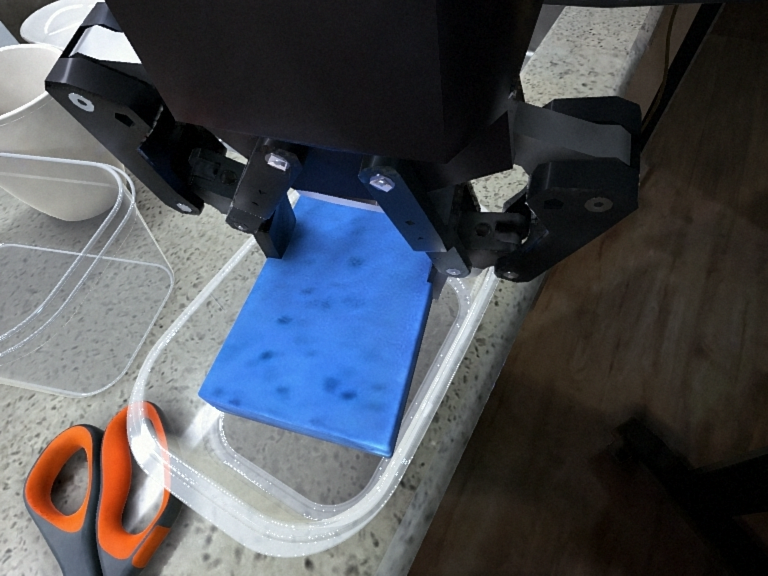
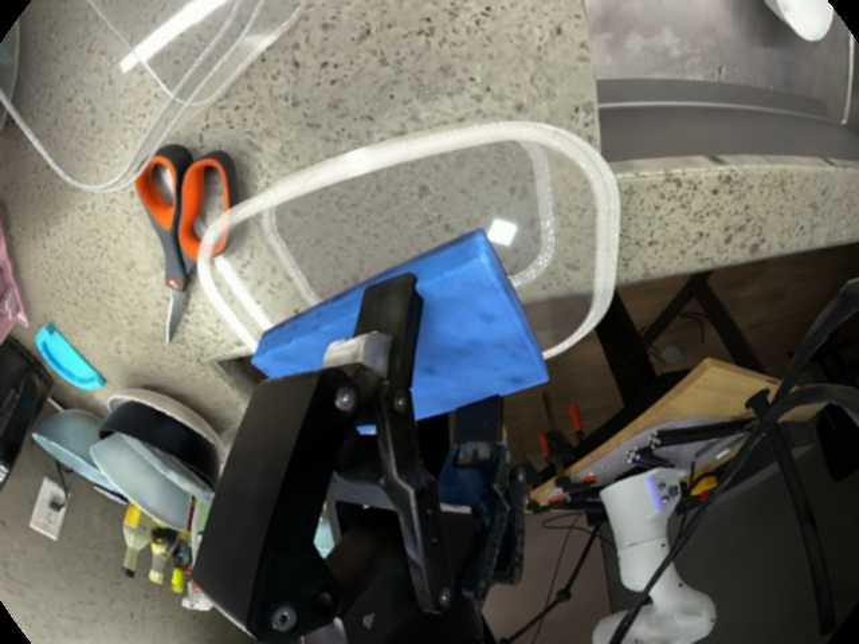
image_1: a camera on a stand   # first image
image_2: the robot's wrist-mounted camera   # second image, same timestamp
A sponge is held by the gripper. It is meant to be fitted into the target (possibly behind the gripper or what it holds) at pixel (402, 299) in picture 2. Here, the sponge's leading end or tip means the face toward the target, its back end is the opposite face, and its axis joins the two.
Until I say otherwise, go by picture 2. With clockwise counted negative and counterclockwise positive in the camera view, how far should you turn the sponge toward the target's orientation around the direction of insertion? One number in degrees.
-13.6°
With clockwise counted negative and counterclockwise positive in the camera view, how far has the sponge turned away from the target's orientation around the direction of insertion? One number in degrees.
+13.6°
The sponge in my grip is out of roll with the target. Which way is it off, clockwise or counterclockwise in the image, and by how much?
Counterclockwise, by 13.6°.
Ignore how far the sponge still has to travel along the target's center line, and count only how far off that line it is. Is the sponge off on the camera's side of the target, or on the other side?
the other side
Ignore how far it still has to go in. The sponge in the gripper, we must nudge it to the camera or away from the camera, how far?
To the camera, 13.6 mm.
